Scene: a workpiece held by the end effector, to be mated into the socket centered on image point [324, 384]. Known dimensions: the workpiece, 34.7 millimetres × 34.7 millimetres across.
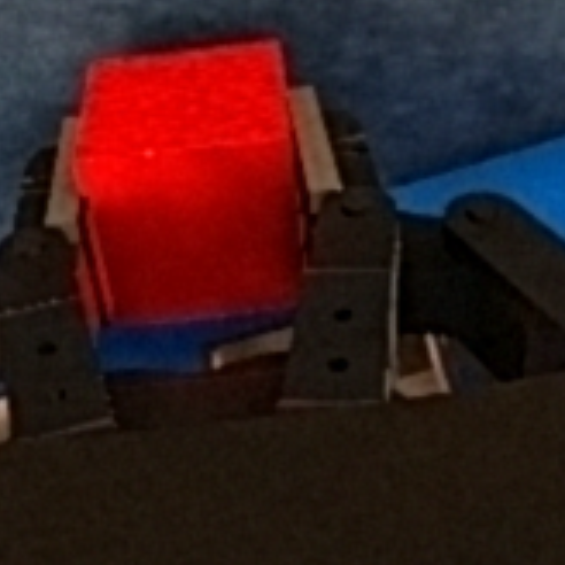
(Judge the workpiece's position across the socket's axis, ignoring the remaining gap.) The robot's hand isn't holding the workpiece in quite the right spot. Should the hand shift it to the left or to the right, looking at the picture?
It should shift it to the right.

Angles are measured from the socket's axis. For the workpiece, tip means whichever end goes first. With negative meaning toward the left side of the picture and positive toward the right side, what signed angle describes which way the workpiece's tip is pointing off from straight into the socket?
-8.9°

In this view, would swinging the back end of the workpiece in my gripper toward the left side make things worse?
No

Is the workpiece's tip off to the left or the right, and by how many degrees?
The left, 8.9°

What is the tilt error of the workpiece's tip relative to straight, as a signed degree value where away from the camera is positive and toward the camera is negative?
+8.0°

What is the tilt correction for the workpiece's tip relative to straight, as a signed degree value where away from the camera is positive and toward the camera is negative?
-8.0°

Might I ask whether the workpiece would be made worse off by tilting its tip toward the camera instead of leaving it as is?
No

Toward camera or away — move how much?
26.6 mm toward the camera.
